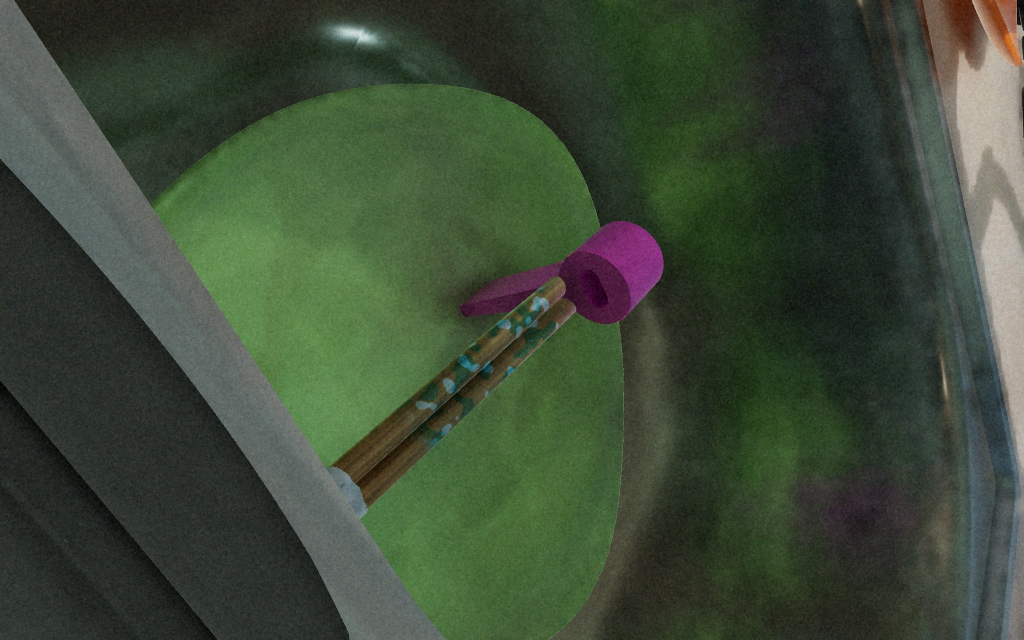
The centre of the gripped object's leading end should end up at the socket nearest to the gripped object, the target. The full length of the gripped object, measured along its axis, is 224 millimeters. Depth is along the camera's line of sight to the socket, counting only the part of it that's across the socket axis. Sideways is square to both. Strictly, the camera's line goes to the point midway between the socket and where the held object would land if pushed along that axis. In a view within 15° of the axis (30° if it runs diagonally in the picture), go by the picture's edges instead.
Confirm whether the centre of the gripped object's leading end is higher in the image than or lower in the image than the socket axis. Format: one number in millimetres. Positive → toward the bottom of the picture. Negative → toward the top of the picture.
-5
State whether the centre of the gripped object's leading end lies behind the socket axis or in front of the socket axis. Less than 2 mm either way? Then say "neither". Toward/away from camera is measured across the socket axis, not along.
In front
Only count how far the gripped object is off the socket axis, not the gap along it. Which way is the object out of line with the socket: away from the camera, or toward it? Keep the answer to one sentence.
It is out of line toward the camera.
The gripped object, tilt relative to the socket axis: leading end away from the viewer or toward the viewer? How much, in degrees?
Away, 0.2°
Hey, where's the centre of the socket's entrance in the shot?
(593, 289)
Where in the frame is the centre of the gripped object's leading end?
(564, 294)
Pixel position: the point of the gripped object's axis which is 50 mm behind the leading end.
(462, 385)
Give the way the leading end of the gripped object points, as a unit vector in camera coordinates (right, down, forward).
[0.60, -0.51, 0.62]
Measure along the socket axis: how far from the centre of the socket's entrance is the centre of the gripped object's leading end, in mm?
15 mm
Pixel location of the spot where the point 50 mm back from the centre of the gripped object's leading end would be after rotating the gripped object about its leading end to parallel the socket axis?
(462, 386)
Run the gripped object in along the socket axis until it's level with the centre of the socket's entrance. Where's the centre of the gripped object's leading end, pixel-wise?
(588, 272)
